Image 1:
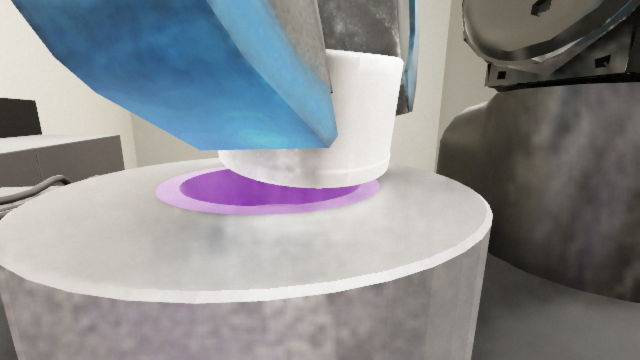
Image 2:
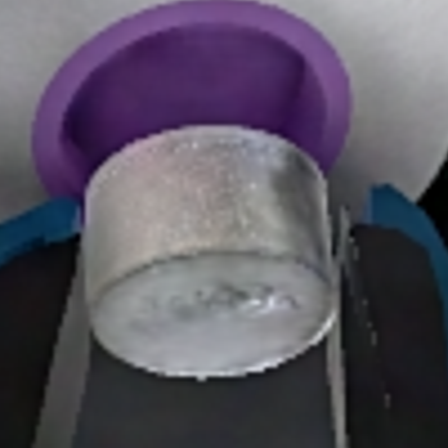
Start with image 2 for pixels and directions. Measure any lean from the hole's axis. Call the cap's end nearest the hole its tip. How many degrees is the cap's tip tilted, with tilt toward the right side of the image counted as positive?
9°
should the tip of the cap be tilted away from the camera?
yes
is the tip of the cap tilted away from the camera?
no
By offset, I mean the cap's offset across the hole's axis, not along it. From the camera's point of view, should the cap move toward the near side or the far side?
Toward the near side.
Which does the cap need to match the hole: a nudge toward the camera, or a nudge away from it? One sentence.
It needs a nudge toward the camera.
